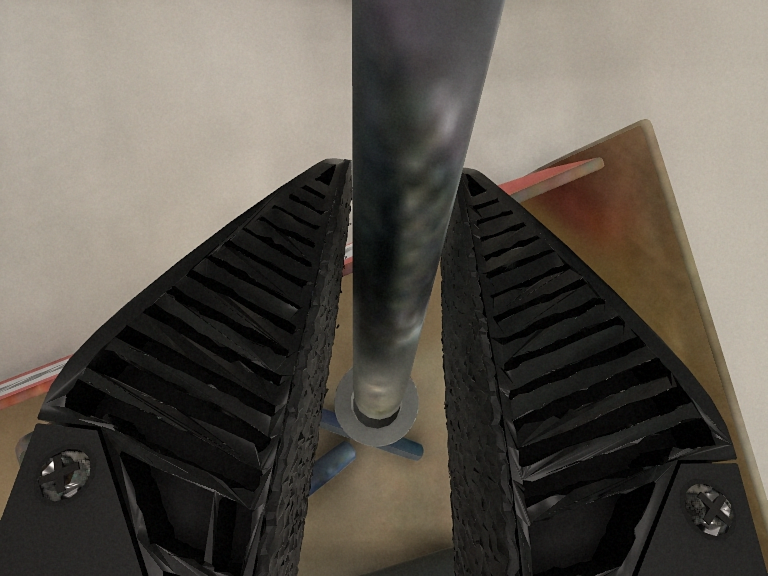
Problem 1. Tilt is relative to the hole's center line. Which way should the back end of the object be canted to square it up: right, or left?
It should be canted left.

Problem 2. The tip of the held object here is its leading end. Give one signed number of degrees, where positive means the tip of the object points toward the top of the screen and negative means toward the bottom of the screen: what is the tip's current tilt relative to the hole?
-17.4
